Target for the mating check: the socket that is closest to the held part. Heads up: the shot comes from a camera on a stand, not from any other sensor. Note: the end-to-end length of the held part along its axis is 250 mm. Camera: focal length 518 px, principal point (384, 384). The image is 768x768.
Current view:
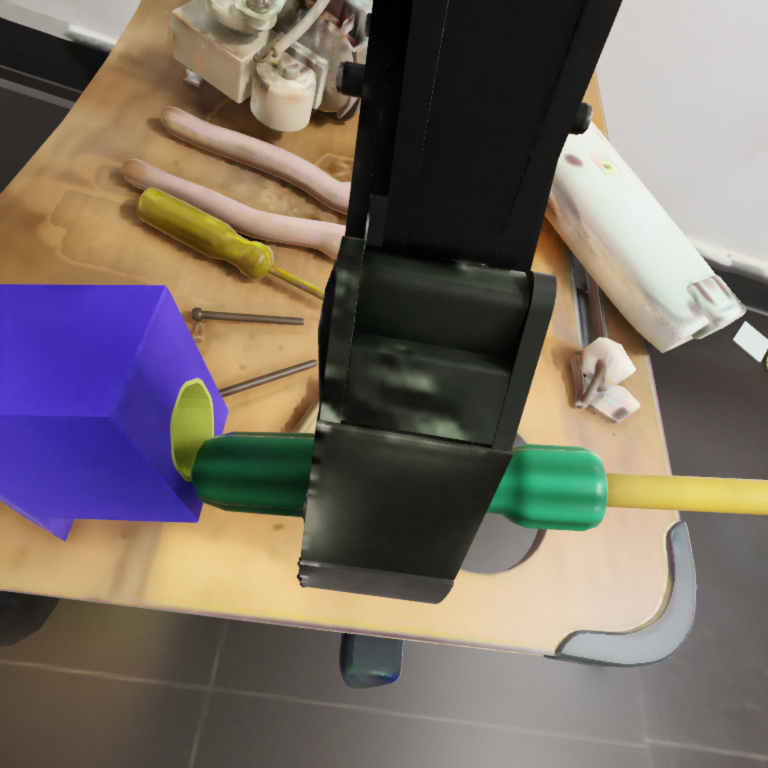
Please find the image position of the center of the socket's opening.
(194, 429)
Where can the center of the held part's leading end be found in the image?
(198, 469)
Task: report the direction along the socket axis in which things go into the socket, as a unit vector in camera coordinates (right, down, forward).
[-1.00, -0.02, 0.06]
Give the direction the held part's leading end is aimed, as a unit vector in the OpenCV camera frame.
[-1.00, -0.04, 0.06]
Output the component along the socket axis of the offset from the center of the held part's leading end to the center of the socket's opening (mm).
2 mm
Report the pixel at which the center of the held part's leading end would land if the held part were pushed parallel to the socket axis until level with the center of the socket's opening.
(192, 468)
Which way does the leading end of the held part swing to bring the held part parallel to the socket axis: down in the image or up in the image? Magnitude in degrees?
down, 1°
